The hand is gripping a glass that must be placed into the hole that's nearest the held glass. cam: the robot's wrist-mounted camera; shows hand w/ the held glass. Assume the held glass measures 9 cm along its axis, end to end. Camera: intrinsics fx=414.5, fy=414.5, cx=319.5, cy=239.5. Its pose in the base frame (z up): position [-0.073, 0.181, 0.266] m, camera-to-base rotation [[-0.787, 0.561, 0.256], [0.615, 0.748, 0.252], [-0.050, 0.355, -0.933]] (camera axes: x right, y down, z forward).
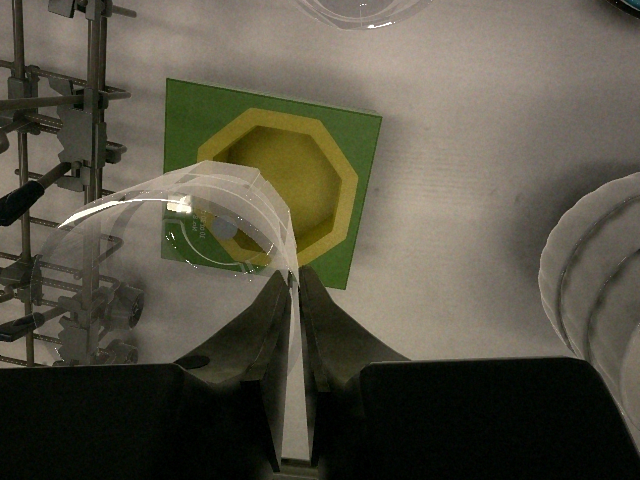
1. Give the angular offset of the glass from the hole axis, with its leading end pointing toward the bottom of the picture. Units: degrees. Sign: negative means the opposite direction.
-1
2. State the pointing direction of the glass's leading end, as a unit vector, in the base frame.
[0.03, -0.06, -1.00]
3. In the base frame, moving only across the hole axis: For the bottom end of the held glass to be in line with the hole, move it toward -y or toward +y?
+y
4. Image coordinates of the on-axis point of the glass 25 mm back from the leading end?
(216, 241)
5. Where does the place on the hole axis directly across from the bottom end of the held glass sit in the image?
(269, 203)
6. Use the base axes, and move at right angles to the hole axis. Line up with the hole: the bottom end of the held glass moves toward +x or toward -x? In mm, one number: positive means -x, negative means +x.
+24.0
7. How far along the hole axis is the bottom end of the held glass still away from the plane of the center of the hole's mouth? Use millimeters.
16.6 mm
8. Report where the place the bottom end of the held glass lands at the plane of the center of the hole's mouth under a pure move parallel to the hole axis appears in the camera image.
(234, 213)
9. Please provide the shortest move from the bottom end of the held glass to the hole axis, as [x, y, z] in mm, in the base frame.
[-24.0, 5.2, 0.0]
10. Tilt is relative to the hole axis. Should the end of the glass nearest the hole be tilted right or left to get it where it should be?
right
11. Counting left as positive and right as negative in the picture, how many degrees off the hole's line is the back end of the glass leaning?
-4°
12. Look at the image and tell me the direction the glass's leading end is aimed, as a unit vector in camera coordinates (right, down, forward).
[-0.01, -0.38, 0.93]
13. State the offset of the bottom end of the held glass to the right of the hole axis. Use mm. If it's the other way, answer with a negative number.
-22.1
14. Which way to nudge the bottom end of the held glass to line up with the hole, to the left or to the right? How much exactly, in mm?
22.1 mm right
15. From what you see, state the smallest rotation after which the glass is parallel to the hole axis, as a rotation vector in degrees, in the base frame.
[3, 2, 0]
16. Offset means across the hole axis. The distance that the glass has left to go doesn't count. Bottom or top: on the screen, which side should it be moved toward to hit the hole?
top
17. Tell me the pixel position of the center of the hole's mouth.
(274, 194)
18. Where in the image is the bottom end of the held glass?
(226, 223)
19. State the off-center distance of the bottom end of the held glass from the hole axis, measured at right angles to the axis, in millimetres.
24.6
